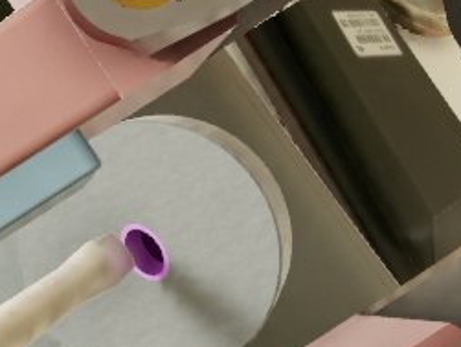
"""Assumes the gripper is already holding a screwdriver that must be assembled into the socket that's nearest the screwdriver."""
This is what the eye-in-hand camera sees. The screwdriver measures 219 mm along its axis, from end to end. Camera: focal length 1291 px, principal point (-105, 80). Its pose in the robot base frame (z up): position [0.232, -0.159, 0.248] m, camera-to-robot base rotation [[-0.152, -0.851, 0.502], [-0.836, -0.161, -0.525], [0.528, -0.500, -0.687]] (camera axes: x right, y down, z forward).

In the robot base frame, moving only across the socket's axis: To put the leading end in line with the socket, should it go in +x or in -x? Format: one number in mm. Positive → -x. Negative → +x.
1.8

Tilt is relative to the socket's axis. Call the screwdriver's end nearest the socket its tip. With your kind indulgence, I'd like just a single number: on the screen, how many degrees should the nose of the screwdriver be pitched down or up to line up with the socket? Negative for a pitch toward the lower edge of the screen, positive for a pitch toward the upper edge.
-3°

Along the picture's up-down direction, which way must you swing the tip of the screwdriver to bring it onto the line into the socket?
Downward

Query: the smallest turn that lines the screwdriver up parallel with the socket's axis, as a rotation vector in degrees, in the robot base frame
[3, 2, -1]

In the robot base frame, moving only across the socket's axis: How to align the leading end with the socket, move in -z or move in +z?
+z

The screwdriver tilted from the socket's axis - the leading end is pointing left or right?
Right

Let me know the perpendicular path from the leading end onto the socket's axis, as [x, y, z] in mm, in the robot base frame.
[-1.8, -2.1, 2.0]

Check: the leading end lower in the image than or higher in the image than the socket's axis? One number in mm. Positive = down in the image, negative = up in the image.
-0.9

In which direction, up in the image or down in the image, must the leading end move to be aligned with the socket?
Down

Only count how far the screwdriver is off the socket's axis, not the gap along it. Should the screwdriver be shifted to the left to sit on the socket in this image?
No

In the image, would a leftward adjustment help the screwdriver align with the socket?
No
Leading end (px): (122, 249)
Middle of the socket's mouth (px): (144, 252)
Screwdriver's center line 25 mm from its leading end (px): (85, 277)
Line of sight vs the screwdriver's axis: 18°
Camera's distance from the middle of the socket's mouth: 24.3 cm
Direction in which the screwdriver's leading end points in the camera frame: [0.40, -0.06, 0.91]

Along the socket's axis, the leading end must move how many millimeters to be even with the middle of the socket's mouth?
Hard to tell when looking along the axis: probably 0 to 21 mm. A look from the side would settle it.
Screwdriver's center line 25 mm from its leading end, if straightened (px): (92, 270)
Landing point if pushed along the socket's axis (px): (126, 246)
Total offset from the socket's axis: 3.4 mm
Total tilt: 4°
